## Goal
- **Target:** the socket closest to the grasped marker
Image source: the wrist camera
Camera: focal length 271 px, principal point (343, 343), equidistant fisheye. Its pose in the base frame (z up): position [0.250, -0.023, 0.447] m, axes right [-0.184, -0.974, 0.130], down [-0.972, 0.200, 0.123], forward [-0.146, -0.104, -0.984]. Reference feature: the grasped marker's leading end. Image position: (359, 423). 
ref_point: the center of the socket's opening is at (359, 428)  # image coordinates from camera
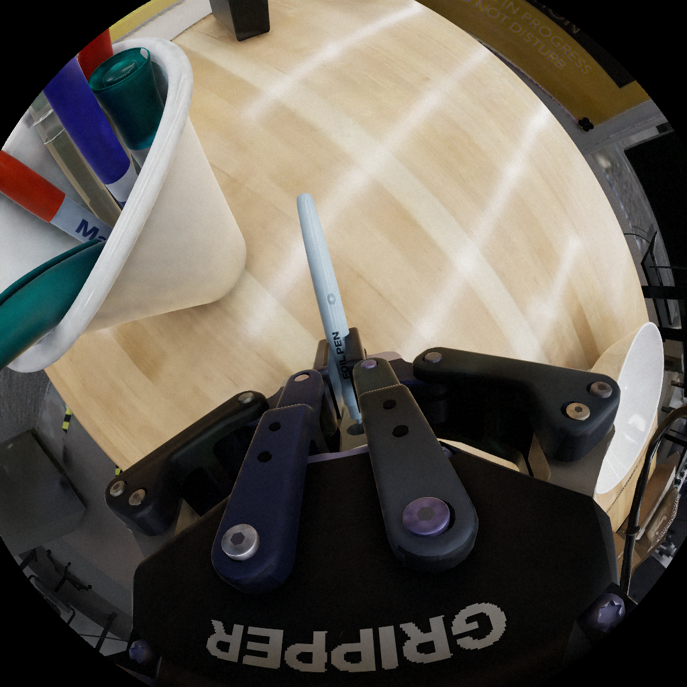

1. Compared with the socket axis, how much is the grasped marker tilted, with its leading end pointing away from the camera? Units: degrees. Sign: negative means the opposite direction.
10
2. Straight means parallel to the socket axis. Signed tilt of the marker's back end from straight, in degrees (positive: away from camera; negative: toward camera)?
-10°
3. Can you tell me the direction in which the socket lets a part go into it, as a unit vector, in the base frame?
[-1.00, -0.07, 0.00]
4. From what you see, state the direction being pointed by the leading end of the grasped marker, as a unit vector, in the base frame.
[-0.98, -0.07, -0.18]
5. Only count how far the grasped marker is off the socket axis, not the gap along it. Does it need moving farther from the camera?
Yes.
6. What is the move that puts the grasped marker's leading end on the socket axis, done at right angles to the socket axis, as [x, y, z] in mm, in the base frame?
[0.0, 0.3, -3.6]
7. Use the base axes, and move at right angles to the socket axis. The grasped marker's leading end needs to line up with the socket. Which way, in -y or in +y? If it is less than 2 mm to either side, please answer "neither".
neither
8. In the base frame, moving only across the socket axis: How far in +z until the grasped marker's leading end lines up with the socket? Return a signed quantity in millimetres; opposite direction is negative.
-4
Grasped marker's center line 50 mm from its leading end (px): (336, 332)
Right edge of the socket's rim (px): (372, 424)
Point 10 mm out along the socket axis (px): (355, 411)
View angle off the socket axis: 63°
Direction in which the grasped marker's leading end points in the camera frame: [0.22, 0.92, 0.33]
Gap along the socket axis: 4 mm
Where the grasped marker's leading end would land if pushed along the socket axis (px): (361, 430)
